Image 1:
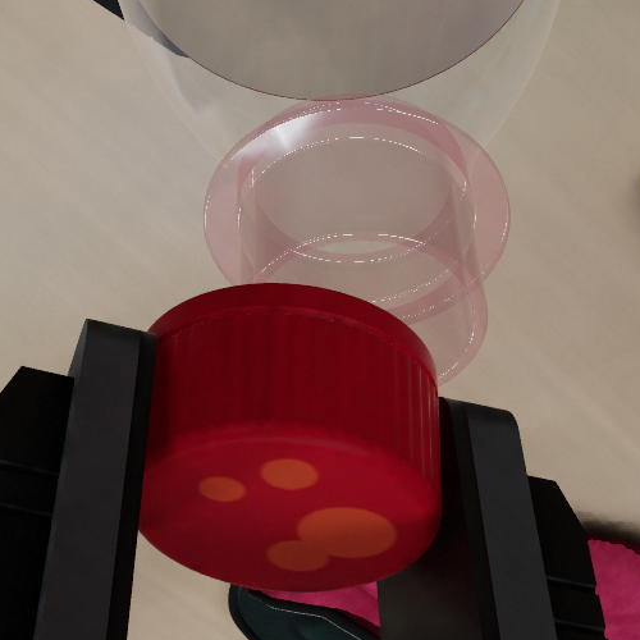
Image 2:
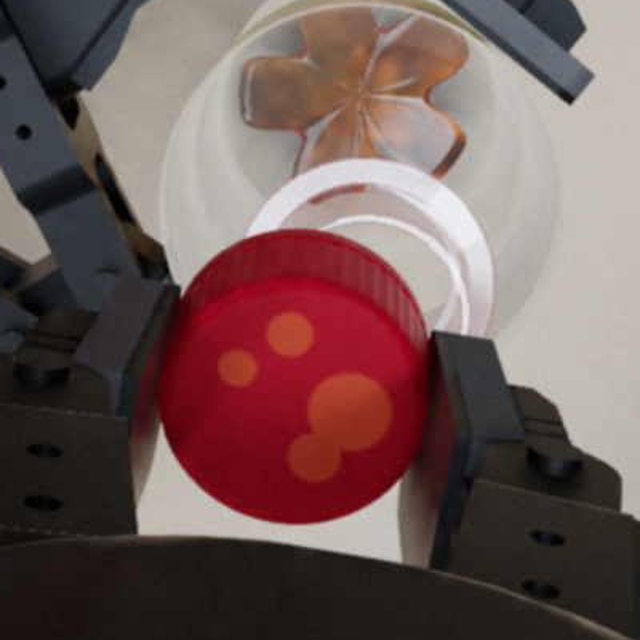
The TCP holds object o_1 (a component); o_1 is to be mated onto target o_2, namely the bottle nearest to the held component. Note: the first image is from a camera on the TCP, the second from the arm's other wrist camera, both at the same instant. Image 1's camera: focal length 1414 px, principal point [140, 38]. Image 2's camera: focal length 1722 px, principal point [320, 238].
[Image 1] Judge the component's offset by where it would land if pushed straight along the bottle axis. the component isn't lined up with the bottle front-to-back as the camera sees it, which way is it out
back, away from the camera

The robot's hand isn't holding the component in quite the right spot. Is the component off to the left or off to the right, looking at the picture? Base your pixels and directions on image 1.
It's off to the left.

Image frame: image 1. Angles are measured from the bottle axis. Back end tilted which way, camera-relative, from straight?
Away from the camera.

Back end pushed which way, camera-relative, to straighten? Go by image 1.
Toward the camera.

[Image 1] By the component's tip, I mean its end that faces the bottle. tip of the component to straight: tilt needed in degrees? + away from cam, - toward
+7°

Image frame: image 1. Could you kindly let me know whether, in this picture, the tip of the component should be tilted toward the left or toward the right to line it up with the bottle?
The tip should be tilted toward the left.

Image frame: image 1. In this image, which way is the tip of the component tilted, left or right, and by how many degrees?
Right, 2 degrees

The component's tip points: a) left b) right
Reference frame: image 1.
b
